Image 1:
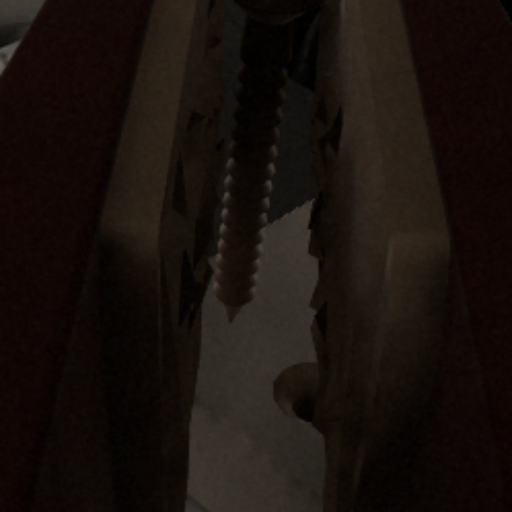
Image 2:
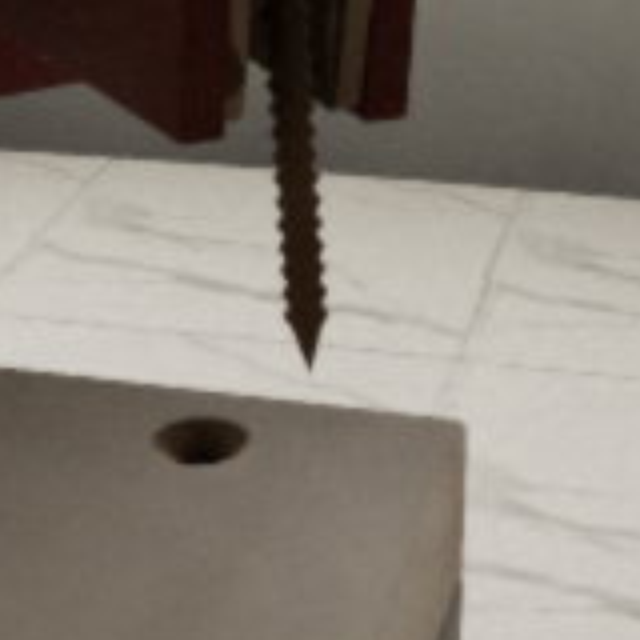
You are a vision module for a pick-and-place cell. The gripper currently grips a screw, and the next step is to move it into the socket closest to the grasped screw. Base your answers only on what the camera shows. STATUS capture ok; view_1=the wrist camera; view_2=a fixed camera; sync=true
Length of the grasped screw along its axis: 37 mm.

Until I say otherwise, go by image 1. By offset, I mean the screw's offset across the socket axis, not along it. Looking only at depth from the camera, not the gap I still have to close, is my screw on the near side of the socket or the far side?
It's on the far side.

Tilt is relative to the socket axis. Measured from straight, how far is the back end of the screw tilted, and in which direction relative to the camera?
7°, toward the camera

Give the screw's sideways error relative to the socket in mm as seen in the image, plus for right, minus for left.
-8 mm
